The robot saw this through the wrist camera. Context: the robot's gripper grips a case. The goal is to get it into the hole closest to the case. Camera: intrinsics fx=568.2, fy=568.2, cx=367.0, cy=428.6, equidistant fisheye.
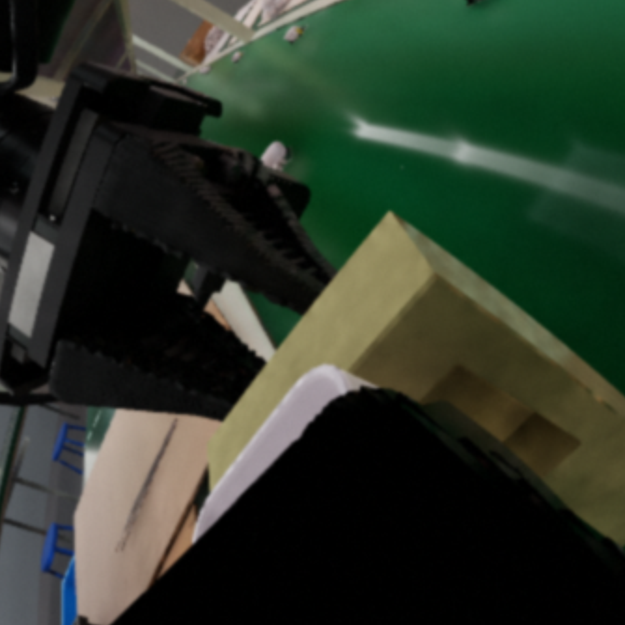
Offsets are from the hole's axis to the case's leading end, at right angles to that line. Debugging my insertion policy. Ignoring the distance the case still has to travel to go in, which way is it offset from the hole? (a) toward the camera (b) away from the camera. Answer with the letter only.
a
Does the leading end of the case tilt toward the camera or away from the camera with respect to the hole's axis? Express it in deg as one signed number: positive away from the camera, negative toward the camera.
0
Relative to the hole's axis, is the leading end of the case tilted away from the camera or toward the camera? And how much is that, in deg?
0 degrees
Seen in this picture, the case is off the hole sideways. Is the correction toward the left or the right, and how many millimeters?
Toward the right, 18 mm
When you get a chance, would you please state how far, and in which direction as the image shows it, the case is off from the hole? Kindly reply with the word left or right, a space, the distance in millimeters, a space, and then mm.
left 18 mm
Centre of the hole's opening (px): (449, 482)
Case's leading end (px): (349, 477)
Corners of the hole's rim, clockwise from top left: (456, 362), (583, 442), (442, 562), (299, 523)
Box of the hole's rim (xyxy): [299, 362, 583, 562]
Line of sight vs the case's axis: 50 degrees
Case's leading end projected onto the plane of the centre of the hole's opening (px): (345, 461)
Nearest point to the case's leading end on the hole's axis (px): (455, 497)
